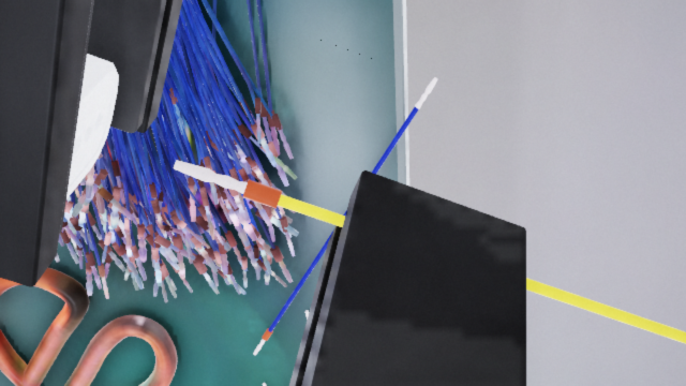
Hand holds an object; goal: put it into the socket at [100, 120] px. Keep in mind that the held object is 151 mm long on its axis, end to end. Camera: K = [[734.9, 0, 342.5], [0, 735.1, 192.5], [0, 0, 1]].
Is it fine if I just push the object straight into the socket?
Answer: Not yet. Move the object 2.6 mm up in the image and 3.0 mm closer to the camera. Then push it straight in.
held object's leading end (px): [175, 164]
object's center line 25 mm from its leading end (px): [321, 214]
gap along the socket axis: 12.6 mm
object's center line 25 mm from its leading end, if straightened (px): [320, 215]
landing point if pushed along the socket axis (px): [99, 138]
